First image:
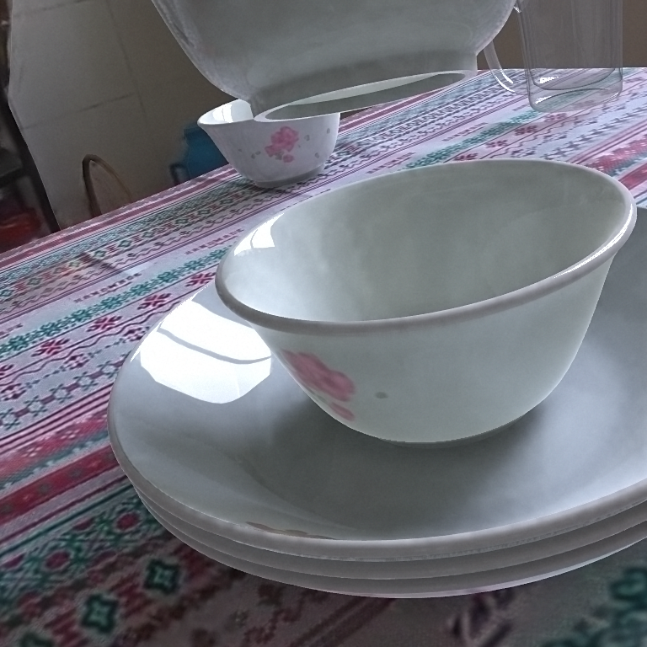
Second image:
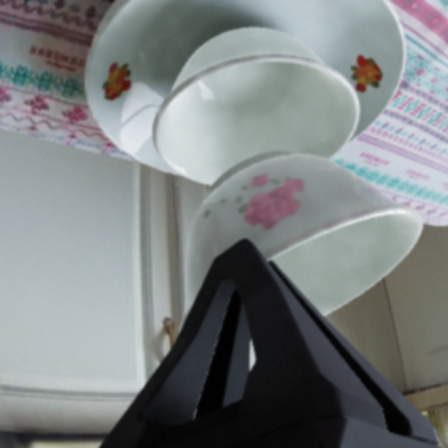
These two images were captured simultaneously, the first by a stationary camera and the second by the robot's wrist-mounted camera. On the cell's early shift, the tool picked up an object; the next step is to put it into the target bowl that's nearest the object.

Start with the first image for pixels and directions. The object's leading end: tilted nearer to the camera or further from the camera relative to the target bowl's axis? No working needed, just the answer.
nearer

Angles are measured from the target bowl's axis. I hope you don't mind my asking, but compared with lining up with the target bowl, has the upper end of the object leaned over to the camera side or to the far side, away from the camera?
Far side
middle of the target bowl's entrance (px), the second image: x=258, y=134
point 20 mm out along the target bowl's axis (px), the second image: x=264, y=166
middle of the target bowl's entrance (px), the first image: x=414, y=226
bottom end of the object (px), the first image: x=364, y=98

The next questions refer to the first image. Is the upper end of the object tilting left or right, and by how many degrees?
Right, 1.5 degrees

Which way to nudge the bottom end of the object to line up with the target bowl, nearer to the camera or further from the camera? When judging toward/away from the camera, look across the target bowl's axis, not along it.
further

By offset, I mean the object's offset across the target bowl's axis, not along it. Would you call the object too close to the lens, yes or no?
Yes
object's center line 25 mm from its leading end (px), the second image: x=280, y=235
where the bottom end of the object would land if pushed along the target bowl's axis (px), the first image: x=392, y=235
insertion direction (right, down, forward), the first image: [0.23, 0.87, 0.44]
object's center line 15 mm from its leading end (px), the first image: x=352, y=32
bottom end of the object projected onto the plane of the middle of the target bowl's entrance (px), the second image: x=248, y=130
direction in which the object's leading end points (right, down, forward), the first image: [0.19, 0.96, 0.19]
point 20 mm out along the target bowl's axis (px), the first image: x=400, y=152

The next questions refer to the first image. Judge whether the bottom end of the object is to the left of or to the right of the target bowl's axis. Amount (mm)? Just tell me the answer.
6 mm left

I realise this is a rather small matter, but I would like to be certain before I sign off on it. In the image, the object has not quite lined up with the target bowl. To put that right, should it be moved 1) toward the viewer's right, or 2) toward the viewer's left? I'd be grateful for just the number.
1
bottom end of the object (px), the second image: x=257, y=191

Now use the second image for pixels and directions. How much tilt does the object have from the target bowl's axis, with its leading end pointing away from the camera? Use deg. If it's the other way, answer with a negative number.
+2.5

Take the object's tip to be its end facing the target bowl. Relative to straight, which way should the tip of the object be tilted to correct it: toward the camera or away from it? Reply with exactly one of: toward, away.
toward
